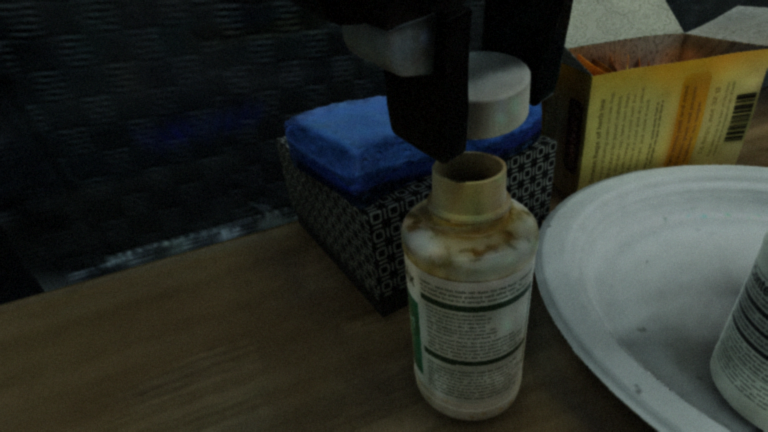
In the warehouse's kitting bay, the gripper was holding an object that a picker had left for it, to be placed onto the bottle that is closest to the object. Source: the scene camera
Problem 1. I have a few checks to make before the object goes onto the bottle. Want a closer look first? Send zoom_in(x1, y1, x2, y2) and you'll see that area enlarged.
zoom_in(370, 10, 560, 200)
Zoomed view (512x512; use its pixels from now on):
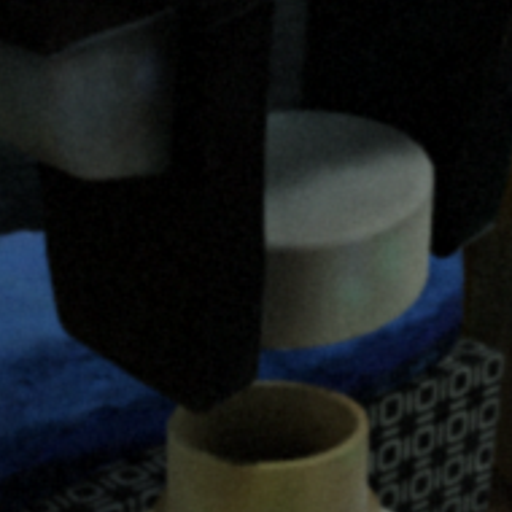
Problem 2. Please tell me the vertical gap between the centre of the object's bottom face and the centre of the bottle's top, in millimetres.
15.9 mm
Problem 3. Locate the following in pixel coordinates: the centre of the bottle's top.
(266, 420)
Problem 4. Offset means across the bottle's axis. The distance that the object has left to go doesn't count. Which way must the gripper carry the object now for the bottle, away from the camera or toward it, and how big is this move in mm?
Toward the camera, 1.1 mm.
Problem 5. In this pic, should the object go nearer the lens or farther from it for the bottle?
Nearer
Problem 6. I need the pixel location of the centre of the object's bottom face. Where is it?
(286, 272)
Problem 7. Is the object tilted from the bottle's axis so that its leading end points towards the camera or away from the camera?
Away
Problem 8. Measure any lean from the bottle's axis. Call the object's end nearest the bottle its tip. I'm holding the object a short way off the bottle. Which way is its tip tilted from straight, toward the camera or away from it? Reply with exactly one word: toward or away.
away
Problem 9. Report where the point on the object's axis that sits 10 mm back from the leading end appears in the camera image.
(287, 181)
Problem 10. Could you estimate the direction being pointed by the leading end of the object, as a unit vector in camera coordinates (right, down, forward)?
[0.13, 0.71, 0.70]
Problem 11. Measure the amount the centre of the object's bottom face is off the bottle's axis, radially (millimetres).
2.2 mm
